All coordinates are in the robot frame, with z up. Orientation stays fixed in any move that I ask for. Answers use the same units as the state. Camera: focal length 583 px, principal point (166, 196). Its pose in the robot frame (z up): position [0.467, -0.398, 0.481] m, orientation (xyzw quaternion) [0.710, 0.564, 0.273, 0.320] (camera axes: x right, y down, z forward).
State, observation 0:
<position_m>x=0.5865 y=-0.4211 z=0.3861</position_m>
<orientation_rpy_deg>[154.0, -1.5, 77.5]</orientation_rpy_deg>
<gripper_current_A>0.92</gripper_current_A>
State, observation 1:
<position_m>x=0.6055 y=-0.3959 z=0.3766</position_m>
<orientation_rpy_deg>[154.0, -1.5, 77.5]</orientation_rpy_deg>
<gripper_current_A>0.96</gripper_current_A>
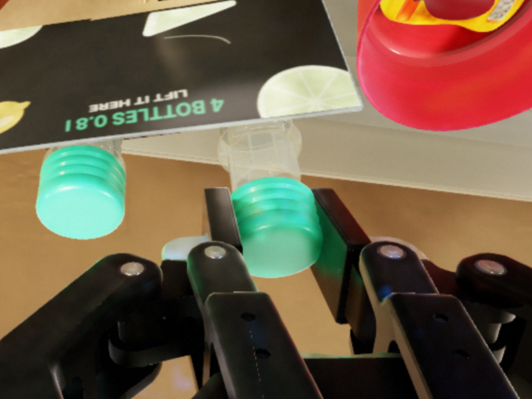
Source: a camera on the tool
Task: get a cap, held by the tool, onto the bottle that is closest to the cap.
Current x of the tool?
0.6055 m
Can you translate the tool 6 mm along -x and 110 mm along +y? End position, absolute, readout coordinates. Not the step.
x=0.5995 y=-0.2859 z=0.3766
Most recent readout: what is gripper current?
0.96 A
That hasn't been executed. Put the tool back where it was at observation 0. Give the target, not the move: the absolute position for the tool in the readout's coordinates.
x=0.5865 y=-0.4211 z=0.3861
